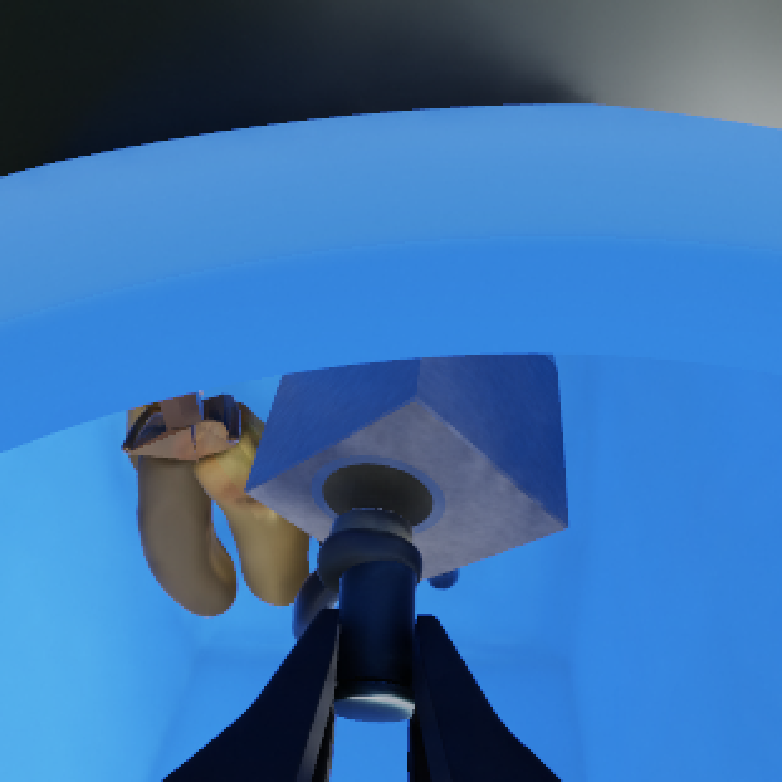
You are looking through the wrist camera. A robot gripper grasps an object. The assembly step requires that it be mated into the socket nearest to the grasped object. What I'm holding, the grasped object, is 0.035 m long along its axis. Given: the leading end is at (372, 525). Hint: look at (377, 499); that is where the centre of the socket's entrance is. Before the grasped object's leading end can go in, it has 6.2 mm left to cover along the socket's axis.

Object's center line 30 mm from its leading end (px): (362, 682)
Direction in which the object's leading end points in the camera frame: [0.03, -0.71, 0.71]
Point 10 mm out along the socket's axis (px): (370, 544)
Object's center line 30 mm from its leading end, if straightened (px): (347, 680)
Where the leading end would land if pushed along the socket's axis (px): (377, 498)
